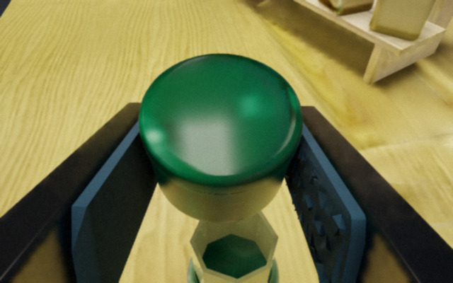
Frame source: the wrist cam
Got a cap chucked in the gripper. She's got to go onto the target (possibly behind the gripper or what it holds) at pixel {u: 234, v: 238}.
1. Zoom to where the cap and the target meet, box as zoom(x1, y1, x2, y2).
zoom(120, 13, 390, 283)
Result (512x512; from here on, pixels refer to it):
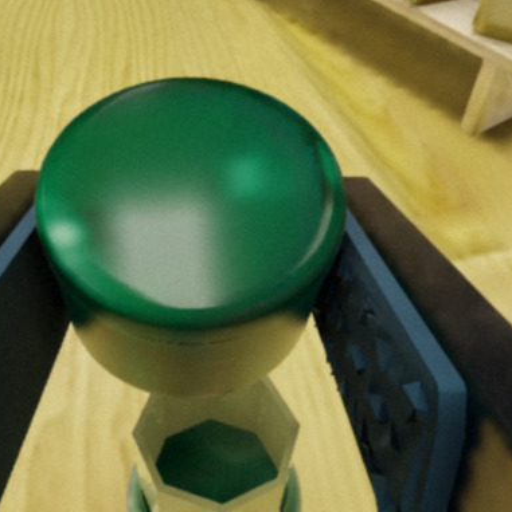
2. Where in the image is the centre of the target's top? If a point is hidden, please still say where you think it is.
(217, 428)
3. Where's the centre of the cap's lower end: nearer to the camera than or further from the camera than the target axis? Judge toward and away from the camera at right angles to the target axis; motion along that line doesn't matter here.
Further
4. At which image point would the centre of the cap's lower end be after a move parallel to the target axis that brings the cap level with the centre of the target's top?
(192, 403)
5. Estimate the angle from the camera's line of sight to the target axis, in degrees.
28 degrees
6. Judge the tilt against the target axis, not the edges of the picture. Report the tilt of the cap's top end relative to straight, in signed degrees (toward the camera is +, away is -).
+12°
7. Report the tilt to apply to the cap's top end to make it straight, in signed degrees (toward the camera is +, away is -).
-12°
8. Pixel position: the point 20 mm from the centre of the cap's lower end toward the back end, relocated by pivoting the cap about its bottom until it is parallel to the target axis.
(187, 171)
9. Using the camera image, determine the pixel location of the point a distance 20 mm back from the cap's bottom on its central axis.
(191, 196)
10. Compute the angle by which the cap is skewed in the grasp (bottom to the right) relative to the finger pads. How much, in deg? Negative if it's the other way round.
0
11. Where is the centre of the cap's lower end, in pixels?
(189, 281)
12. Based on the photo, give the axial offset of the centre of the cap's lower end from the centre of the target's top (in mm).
33 mm
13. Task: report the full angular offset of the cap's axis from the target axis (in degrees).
12 degrees
